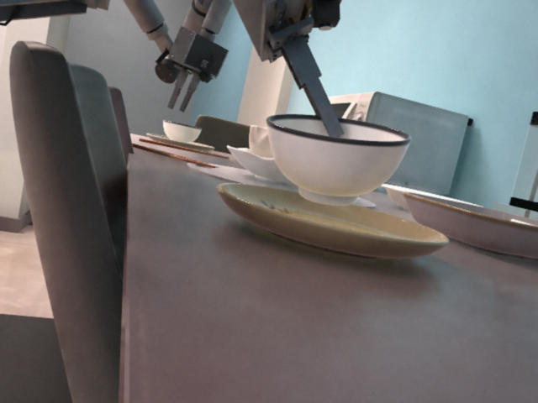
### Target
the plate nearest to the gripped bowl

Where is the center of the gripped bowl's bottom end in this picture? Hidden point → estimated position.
(327, 196)

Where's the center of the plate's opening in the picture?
(330, 209)

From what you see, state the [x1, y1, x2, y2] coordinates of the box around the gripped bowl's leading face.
[298, 188, 356, 206]

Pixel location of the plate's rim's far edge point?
(332, 199)

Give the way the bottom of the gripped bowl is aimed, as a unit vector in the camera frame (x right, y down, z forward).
[-0.11, 0.95, 0.30]

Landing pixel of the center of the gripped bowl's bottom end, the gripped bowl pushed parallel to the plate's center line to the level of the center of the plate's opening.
(324, 209)

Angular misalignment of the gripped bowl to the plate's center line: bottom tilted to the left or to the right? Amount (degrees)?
right, 4°

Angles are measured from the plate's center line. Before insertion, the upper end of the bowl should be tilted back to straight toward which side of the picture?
Right

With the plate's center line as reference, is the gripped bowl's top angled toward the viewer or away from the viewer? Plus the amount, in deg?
toward, 11°

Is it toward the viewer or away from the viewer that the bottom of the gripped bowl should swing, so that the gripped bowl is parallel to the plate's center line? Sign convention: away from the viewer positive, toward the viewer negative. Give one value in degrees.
-11
